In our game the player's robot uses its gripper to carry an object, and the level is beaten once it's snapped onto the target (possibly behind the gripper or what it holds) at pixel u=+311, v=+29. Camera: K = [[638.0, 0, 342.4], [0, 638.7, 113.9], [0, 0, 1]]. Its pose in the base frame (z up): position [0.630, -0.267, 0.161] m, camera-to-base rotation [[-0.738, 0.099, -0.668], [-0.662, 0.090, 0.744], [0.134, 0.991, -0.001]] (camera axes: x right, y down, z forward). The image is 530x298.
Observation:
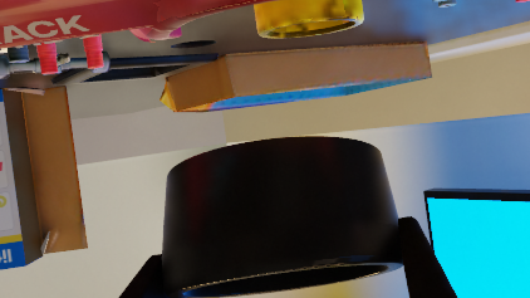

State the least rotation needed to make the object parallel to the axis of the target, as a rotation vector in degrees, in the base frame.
[-14, -12, 0]

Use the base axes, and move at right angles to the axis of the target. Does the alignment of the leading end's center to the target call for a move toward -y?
Yes

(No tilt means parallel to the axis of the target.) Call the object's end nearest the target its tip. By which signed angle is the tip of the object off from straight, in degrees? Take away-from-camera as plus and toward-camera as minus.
+19°

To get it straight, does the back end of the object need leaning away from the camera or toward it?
Away from the camera

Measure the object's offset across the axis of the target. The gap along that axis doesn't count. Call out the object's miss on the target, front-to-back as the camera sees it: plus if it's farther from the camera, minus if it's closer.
+13.8 mm

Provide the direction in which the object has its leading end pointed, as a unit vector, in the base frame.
[-0.21, 0.24, -0.95]

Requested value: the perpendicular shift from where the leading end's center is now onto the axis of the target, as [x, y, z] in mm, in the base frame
[0.1, -17.3, 0.0]

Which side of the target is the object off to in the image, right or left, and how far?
Left, 10.5 mm
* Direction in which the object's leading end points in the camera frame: [-0.13, -0.94, 0.32]
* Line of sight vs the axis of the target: 82°
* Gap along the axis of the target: 26.0 mm
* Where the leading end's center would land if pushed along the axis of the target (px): (259, 45)
